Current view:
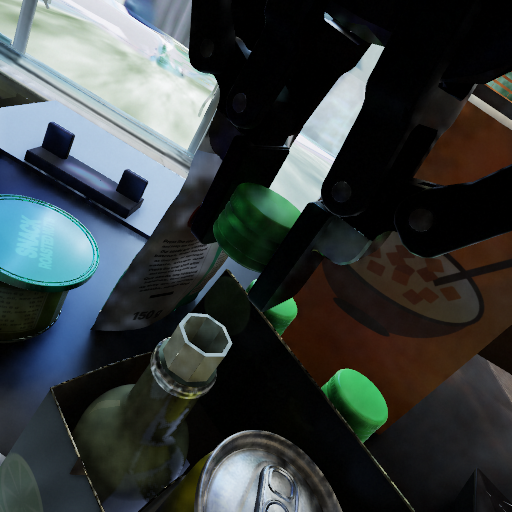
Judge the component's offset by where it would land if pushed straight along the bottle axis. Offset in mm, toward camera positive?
-2.6 mm

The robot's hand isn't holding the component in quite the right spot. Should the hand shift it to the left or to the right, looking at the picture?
It should shift it to the right.

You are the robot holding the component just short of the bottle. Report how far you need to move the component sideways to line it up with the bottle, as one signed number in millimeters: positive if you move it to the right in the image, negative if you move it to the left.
+4.7 mm

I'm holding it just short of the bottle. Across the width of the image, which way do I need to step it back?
To the right.
